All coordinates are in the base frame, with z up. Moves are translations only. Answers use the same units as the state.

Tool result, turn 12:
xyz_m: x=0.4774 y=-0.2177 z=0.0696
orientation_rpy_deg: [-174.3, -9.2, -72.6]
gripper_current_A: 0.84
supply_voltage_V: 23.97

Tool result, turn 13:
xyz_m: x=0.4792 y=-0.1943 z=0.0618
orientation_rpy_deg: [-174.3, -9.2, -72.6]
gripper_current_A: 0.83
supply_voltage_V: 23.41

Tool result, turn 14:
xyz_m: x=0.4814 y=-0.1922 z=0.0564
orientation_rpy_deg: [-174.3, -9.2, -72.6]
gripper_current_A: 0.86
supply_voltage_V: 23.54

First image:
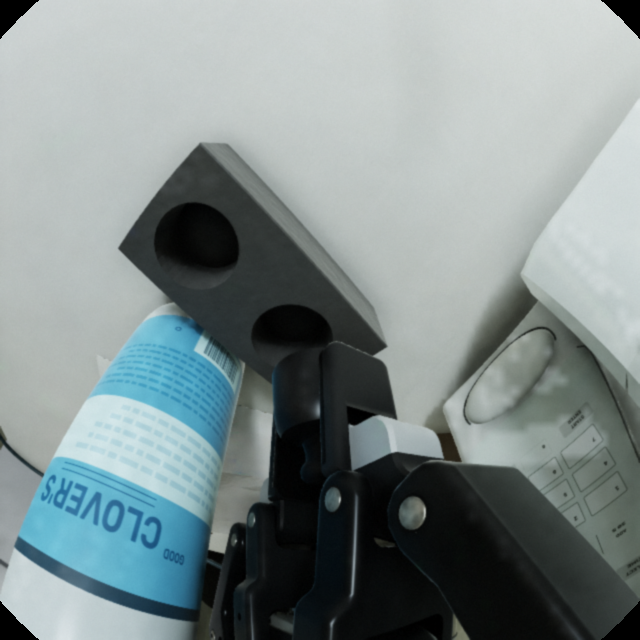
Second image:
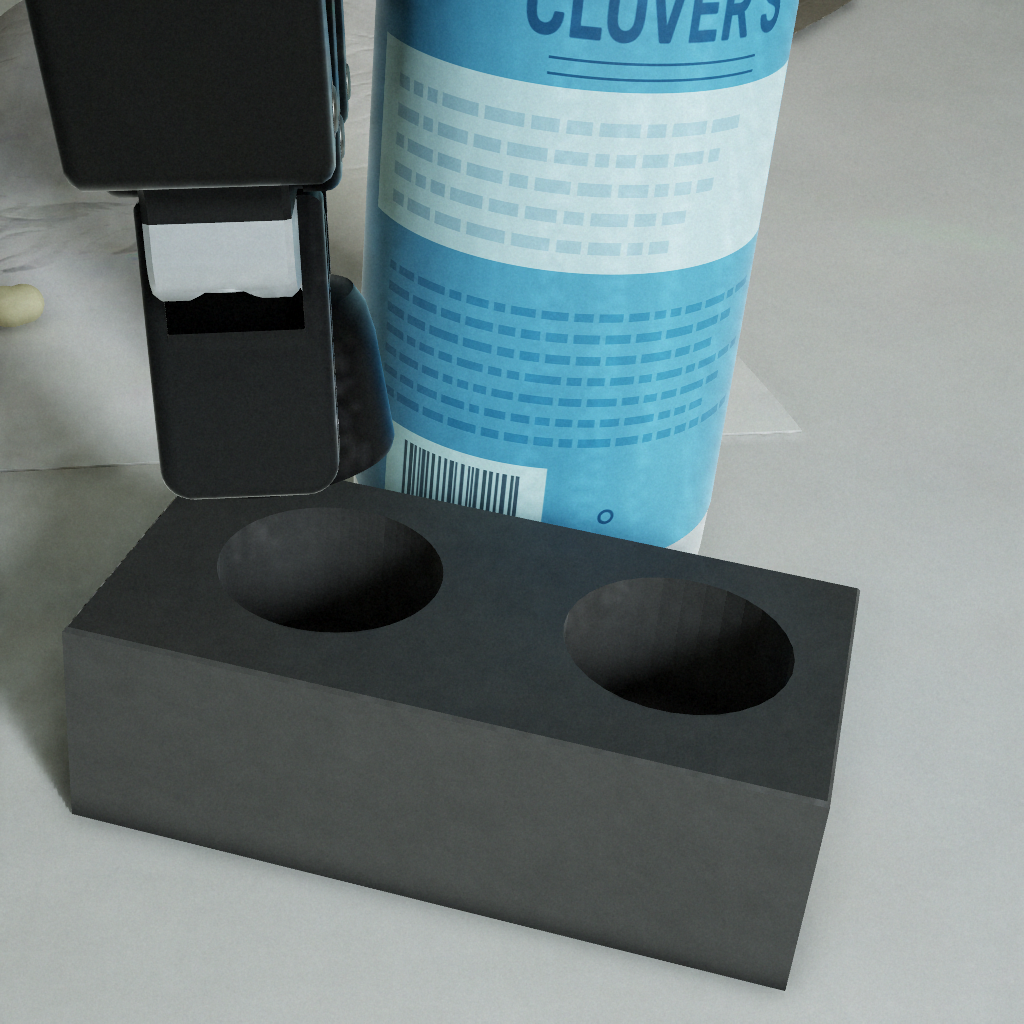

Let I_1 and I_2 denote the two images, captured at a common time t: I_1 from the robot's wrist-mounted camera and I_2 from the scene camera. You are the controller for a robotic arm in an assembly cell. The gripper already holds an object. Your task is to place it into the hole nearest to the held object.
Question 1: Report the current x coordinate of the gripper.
0.4814 m
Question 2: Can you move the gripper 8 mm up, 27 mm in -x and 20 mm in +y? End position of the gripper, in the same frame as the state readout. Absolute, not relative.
x=0.4544 y=-0.1722 z=0.0644
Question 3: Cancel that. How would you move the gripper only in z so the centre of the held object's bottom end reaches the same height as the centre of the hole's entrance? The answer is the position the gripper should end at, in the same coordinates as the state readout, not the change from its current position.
x=0.4814 y=-0.1922 z=0.0347
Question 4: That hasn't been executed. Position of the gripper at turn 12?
x=0.4774 y=-0.2177 z=0.0696
